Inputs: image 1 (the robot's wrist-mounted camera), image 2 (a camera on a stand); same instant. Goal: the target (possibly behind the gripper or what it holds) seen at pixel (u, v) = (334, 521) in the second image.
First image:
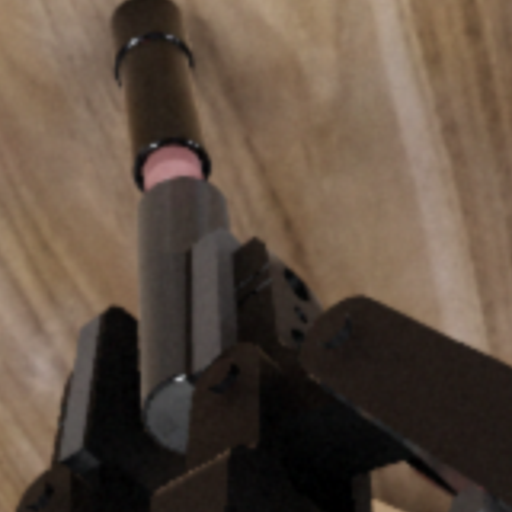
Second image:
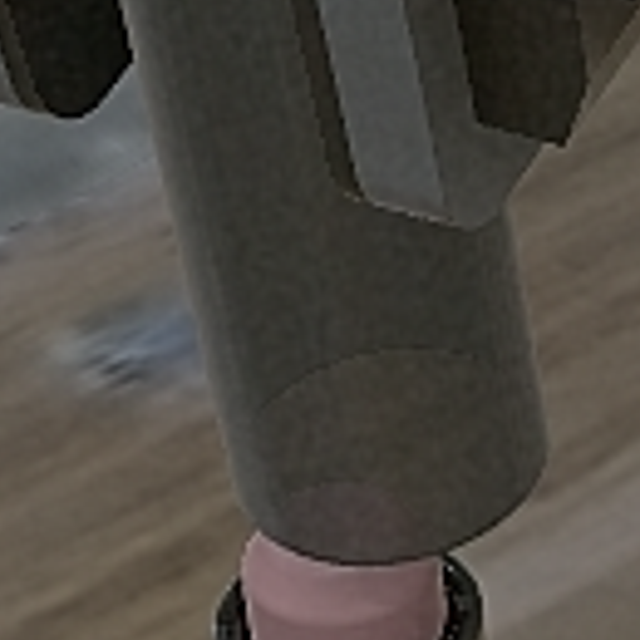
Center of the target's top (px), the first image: (175, 191)
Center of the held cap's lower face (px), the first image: (183, 216)
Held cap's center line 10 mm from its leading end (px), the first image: (185, 245)
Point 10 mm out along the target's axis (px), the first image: (181, 223)
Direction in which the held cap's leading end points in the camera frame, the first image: [-0.06, -0.51, 0.86]
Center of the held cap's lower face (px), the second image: (390, 454)
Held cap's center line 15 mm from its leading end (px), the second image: (350, 258)
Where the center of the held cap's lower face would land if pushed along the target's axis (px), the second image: (394, 491)
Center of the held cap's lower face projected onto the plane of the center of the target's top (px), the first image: (181, 208)
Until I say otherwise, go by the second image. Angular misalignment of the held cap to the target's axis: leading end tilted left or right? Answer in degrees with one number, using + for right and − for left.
3.2
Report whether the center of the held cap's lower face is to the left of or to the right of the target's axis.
Right
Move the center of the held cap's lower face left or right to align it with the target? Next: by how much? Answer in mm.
Left, 3.7 mm
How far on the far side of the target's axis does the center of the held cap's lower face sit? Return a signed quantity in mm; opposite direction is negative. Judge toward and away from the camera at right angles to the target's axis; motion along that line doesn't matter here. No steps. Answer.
2.1
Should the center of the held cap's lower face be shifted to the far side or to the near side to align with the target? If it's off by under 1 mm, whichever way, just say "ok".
Near side
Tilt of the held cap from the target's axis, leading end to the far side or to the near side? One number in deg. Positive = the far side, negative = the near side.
4.7
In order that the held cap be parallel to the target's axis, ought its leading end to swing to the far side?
No
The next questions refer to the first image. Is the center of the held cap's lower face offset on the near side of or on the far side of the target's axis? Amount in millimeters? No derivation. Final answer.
Far side, 4.2 mm
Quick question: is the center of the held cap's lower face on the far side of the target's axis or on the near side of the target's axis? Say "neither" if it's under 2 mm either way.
Far side
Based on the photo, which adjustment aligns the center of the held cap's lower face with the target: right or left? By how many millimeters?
Left, 0.6 mm
